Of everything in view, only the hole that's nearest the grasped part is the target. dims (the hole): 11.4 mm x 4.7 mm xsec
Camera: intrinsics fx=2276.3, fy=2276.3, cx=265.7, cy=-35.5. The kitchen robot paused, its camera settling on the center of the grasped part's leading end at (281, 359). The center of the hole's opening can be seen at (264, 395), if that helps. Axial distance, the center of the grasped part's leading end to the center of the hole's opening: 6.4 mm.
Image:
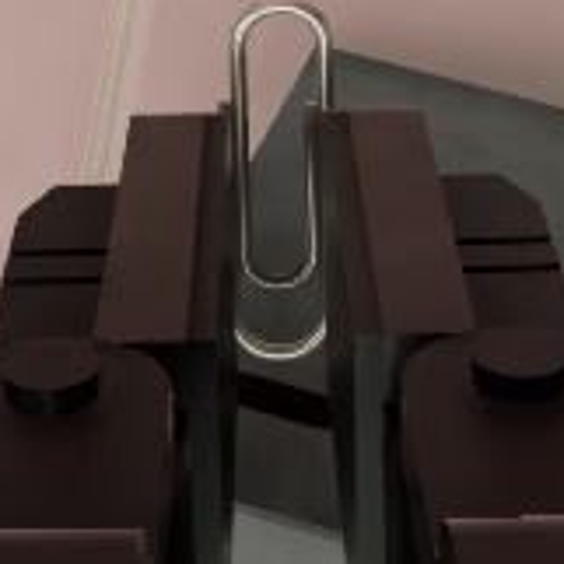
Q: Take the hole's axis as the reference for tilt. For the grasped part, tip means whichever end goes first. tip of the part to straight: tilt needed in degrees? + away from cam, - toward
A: -3°

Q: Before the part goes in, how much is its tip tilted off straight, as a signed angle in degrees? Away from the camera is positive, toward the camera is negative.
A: +3°

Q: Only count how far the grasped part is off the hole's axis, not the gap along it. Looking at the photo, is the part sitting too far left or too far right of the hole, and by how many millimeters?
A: Too far right, 0.7 mm

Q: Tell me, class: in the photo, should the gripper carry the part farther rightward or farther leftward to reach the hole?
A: It should carry it farther leftward.

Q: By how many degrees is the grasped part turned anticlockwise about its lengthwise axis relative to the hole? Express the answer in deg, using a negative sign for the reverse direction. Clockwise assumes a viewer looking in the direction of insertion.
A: 16

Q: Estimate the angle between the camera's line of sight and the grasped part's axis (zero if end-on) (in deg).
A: 57

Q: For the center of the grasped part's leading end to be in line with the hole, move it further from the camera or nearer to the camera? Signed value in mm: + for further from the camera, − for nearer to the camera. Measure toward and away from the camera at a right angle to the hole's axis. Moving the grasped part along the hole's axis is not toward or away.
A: 5.2

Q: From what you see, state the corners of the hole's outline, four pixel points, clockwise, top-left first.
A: (199, 359), (343, 400), (331, 432), (184, 389)

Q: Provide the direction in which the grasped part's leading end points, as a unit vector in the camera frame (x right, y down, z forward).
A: [0.02, 0.92, 0.39]

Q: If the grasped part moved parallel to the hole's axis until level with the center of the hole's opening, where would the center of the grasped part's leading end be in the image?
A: (265, 434)
